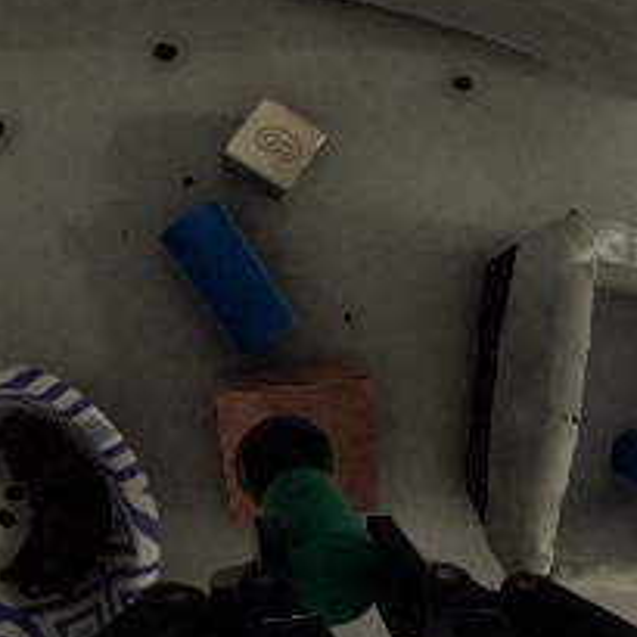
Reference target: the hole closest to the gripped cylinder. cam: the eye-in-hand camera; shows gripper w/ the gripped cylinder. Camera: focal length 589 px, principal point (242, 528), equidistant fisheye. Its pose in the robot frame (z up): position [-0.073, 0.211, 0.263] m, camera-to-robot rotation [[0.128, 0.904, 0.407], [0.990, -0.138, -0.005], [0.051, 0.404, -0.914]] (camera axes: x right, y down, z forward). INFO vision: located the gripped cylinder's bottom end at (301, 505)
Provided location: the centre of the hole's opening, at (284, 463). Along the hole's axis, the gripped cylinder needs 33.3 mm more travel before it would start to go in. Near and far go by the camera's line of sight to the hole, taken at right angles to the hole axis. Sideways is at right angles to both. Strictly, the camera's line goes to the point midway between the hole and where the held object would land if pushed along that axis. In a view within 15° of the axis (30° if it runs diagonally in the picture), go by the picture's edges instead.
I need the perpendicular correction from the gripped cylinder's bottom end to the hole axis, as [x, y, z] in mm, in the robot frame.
[-5.2, -1.9, 0.0]
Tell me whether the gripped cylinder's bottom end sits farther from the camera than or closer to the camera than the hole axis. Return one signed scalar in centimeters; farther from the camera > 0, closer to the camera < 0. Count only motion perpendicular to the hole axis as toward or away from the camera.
0.55
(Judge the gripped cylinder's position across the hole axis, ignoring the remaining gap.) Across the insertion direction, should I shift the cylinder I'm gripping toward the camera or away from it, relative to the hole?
I should shift it toward the camera.
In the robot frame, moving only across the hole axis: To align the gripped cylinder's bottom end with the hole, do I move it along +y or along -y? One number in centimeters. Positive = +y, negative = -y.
-0.19
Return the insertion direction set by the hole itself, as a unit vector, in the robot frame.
[0.00, 0.00, -1.00]
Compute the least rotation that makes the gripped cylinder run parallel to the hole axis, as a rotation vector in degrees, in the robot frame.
[0, 2, 0]
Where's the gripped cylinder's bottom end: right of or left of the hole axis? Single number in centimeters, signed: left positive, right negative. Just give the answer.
-0.05
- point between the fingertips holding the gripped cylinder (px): (319, 548)
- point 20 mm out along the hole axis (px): (290, 479)
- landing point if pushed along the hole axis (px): (289, 475)
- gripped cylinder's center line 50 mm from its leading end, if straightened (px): (326, 570)
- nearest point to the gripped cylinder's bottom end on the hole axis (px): (295, 492)
